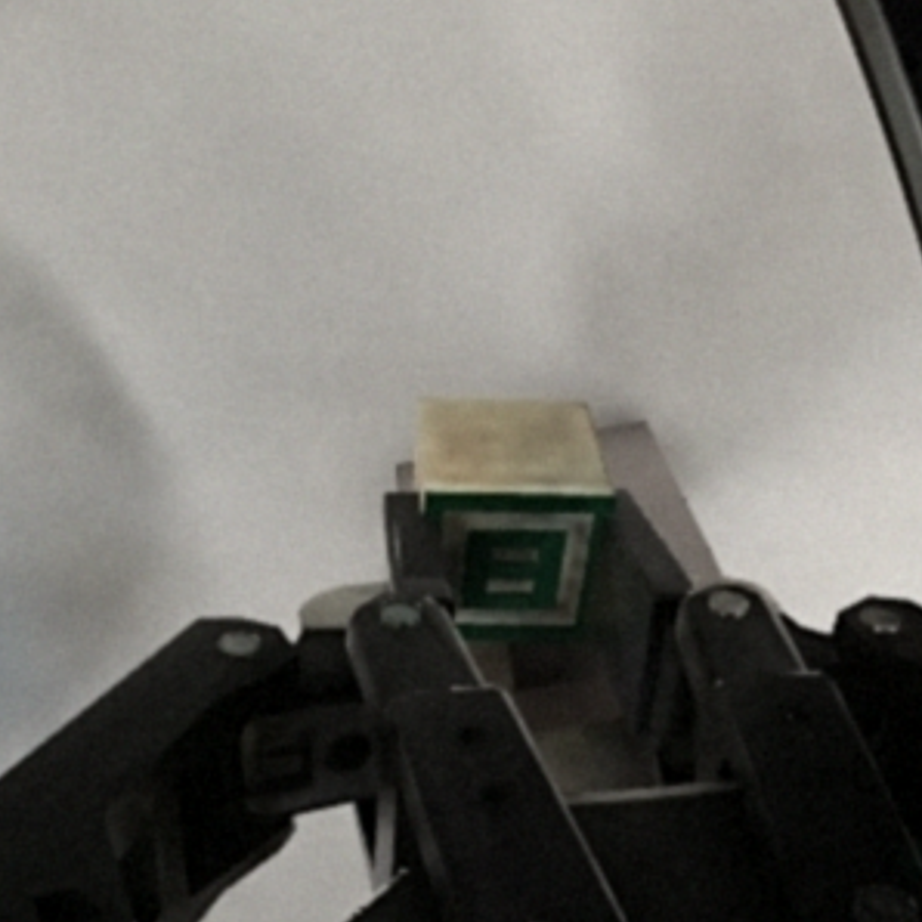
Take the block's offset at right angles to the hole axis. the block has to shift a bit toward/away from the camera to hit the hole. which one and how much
toward, 15 mm

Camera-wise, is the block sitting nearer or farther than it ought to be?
farther

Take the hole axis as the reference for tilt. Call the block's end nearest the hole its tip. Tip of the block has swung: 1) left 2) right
1

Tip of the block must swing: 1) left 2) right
2

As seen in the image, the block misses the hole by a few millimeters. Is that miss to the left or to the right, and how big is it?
To the left, 16 mm

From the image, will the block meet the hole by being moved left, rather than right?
No

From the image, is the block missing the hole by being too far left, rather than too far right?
Yes

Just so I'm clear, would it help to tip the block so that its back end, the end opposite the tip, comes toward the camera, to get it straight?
No

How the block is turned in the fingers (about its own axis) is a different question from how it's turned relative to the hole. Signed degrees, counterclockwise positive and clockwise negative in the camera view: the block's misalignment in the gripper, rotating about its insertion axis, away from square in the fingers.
-3°

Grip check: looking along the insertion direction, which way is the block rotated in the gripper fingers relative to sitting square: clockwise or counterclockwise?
Clockwise
